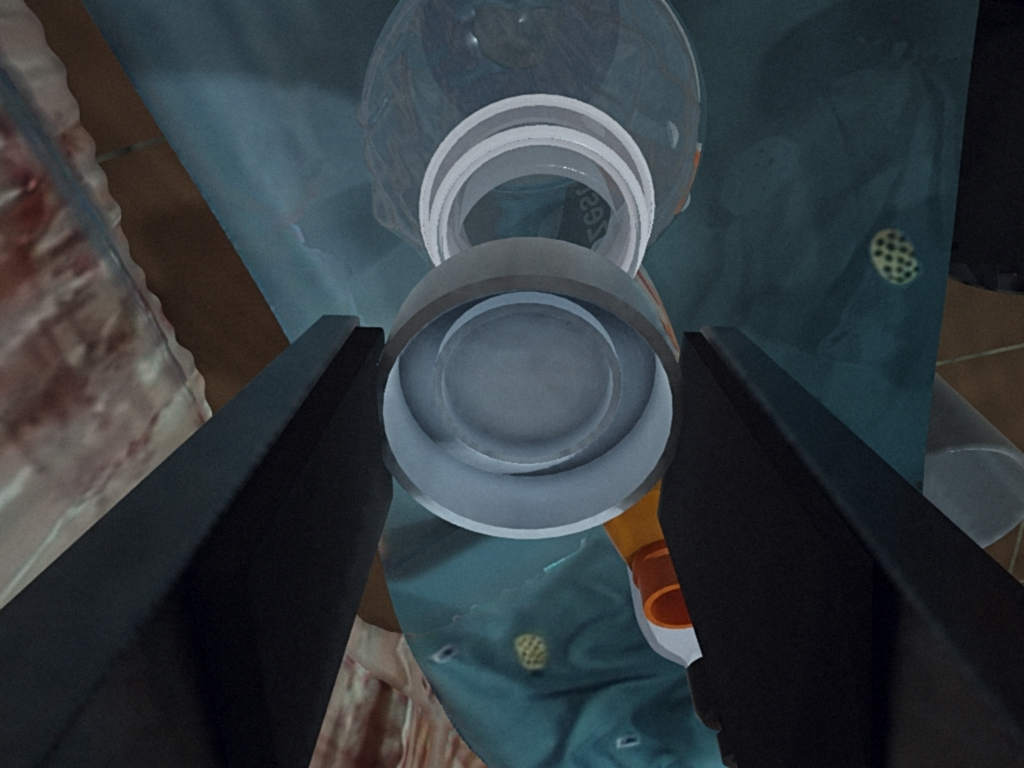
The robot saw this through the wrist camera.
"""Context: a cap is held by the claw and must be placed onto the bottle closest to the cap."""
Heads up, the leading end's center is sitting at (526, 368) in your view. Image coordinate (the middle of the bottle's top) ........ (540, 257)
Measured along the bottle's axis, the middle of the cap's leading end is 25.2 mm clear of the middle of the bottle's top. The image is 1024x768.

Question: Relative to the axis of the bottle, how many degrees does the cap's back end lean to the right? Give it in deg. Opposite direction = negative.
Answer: -1
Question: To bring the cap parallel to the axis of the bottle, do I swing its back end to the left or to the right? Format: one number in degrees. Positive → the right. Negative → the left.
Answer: 1
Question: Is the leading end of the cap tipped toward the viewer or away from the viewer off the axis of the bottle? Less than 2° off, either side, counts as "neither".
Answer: away
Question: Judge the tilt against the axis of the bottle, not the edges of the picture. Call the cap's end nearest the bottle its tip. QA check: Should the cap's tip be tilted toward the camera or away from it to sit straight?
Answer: The tip should be tilted 6° toward the camera.
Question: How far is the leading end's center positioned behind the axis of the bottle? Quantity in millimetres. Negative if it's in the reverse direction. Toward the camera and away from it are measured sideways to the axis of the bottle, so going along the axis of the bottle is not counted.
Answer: 2.5
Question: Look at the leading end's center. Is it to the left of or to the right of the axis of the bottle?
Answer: left
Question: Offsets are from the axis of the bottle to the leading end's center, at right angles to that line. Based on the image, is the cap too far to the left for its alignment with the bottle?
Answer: Yes
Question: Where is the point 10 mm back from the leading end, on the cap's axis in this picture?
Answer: (527, 412)
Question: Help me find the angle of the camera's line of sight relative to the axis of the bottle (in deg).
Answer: 26°
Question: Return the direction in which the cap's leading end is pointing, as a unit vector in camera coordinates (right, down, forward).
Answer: [0.01, -0.51, 0.86]
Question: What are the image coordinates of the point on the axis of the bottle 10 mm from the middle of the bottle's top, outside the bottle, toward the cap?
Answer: (542, 289)
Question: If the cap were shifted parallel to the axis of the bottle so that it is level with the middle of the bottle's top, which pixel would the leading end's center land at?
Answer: (523, 273)
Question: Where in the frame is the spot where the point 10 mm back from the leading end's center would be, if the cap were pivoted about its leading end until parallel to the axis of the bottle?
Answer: (528, 419)
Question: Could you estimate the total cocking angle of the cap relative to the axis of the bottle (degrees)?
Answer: 6°
